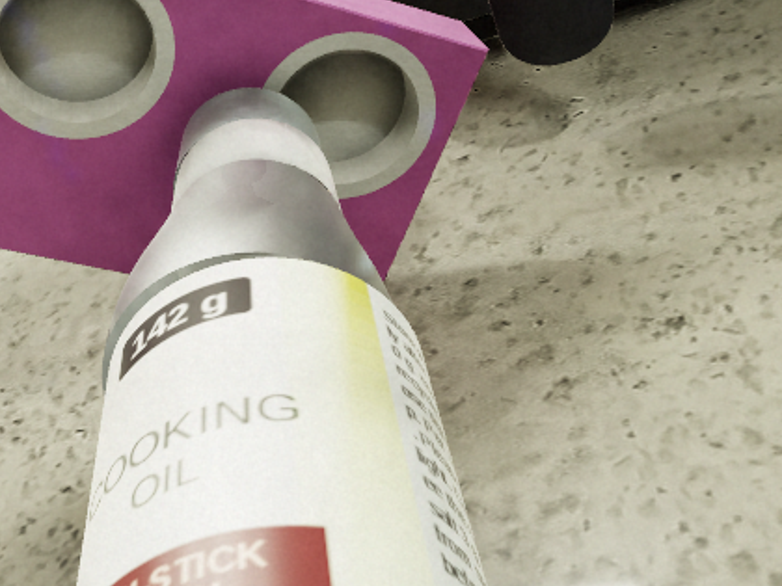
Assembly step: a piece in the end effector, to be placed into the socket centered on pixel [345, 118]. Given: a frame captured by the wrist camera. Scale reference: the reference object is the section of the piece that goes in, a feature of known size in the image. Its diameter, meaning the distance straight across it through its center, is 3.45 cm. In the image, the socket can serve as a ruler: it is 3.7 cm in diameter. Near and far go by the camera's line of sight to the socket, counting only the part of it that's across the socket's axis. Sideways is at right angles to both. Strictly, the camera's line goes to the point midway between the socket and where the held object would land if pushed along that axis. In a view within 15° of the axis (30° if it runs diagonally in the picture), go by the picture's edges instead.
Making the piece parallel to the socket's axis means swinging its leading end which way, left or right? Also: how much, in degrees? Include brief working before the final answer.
Leading end at (250, 147)
50 mm back along its center line: (256, 259)
If it were straight, that would be at (285, 256)
The difference has a component of 27.1 px left
At about 4.96 px/mm, that's 27.1 / 4.96 = 5.5 mm
Its back end leans asin(5.5 / 50) = 6° that way, so its leading end points right
Answer: left, 6°
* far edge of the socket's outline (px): (369, 178)
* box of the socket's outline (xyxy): [271, 49, 418, 183]
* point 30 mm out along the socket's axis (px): (376, 175)
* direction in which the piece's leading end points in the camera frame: [-0.02, -0.48, 0.88]
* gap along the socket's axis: 2.0 mm
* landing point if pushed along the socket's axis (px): (248, 144)
